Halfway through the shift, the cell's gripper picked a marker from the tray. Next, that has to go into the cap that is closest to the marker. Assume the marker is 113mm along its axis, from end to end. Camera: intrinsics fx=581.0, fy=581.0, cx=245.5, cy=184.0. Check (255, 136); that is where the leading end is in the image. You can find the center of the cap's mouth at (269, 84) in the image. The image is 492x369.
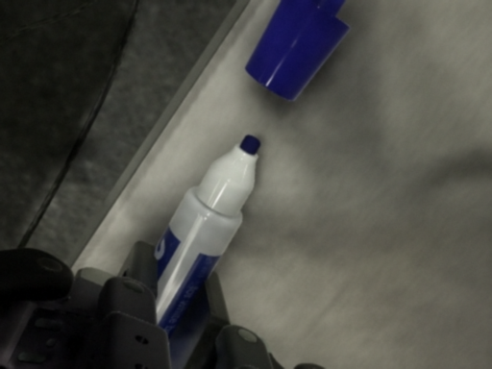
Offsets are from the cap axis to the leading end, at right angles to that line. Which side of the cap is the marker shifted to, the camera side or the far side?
The camera side, 3 mm.

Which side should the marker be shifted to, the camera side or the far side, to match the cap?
The far side, 3 mm.

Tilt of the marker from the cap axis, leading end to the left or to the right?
left
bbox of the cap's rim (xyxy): [247, 69, 291, 99]
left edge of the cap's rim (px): (247, 69)
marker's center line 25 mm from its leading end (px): (210, 212)
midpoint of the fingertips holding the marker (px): (163, 286)
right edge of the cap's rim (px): (291, 98)
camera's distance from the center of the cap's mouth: 15.3 cm
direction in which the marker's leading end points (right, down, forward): [0.49, -0.82, -0.30]
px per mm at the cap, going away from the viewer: 0.6
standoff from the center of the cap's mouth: 13 mm
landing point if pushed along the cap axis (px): (282, 95)
